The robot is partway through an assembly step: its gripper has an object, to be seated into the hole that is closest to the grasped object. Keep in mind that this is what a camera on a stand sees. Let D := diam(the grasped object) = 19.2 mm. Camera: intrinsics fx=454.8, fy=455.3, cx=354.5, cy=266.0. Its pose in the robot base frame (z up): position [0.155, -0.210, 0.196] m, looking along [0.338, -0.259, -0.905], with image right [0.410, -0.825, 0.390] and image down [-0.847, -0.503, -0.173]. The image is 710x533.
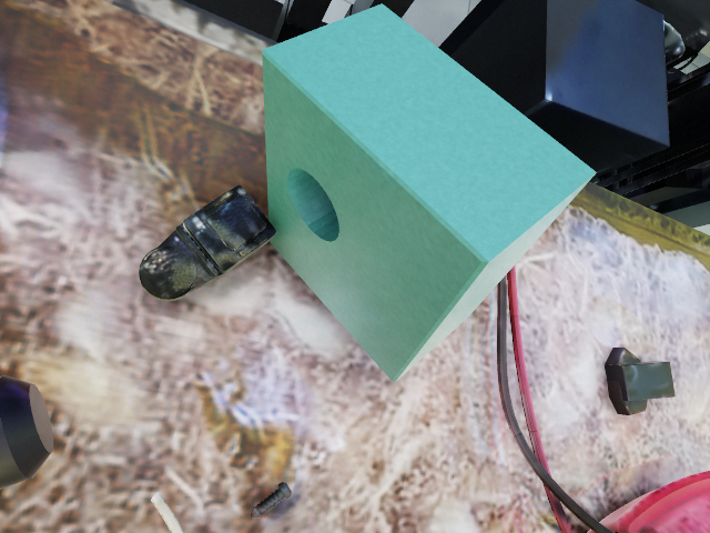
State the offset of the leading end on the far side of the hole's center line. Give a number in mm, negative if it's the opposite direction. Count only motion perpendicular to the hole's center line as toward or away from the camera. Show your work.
Leading end at (41, 417), hole at (312, 206)
Gap along the axis ≈ 71.1 mm
Pushed straight in, it lands at (332, 232)
Its miss has a component of 3.3 px toward the camera
Scale that way ≈ 1.65 px/mm
Offset = 3.3 / 1.65 = 2.0 mm
Final answer: -2.0

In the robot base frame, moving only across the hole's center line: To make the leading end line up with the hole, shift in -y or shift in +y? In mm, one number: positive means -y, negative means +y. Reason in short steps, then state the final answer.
Move down in the image ≈ -8.2 mm, along [-0.46, -0.89, -0.06]
Move away from the camera ≈ 2.0 mm, along [0.03, 0.05, -1.00]
y: -8.2 × -0.89 + 2.0 × 0.05 = 7.4 mm
Final answer: -7.4

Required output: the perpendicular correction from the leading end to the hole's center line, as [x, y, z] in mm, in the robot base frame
[3.8, 7.4, -1.5]

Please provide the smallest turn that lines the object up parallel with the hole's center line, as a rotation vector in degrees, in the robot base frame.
[-1, -2, 16]

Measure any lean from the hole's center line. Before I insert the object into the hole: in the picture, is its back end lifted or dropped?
Lifted

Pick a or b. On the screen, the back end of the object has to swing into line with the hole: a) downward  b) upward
a

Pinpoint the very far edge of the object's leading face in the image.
(49, 411)

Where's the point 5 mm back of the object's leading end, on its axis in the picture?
(10, 429)

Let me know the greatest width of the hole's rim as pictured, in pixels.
83 px

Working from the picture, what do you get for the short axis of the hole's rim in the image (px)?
34 px

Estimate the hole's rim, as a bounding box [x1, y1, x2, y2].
[287, 168, 339, 241]

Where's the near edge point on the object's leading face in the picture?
(33, 425)

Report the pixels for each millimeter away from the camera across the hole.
1.6

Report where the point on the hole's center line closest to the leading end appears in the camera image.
(17, 380)
